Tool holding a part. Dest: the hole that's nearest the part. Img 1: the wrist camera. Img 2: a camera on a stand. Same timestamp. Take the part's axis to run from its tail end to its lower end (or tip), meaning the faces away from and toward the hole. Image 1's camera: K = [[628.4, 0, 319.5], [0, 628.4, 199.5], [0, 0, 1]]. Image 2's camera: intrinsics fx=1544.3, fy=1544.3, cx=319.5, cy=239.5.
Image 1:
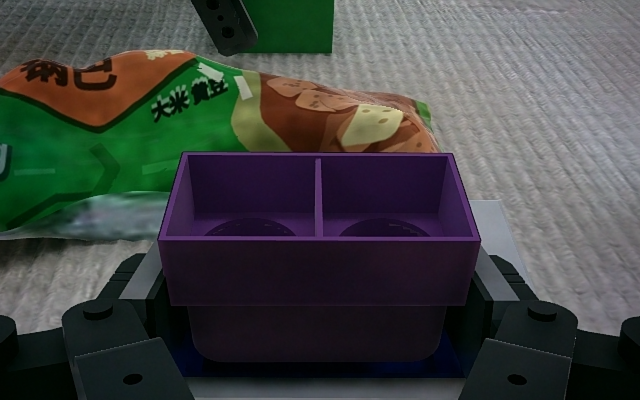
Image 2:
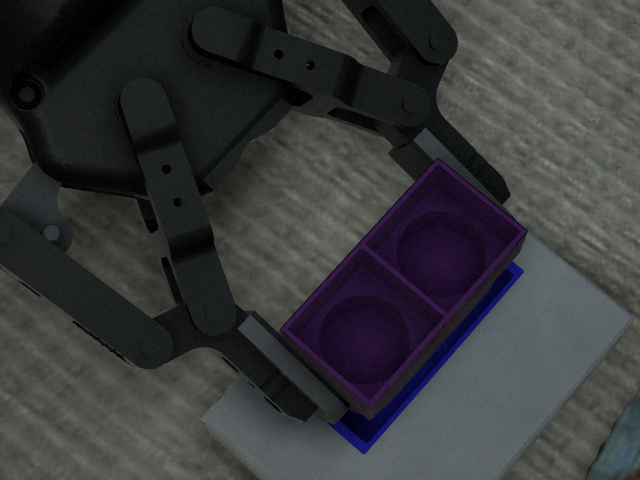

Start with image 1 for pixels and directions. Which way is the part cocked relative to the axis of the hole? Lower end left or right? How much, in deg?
right, 1 deg
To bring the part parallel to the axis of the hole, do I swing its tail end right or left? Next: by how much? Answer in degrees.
right, 1 deg
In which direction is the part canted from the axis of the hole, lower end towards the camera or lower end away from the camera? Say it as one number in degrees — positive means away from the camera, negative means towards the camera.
0
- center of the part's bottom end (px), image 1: [316, 317]
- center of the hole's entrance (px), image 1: [322, 318]
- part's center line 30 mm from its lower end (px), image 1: [318, 225]
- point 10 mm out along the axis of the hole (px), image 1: [324, 290]
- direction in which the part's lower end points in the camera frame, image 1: [-0.02, 0.79, 0.61]
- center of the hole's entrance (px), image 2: [397, 321]
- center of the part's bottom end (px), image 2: [400, 316]
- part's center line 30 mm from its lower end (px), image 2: [403, 288]
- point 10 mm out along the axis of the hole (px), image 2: [398, 313]
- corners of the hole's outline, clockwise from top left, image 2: [427, 204], [514, 275], [367, 444], [279, 368]
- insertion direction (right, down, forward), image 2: [0.04, 0.28, 0.96]
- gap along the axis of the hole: 0.8 mm
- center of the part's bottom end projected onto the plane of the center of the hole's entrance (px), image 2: [400, 316]
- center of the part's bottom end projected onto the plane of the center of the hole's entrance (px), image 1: [316, 319]
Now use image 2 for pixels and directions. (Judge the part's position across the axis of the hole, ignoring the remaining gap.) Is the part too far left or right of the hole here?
right
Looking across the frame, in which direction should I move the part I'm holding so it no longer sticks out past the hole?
To the left.
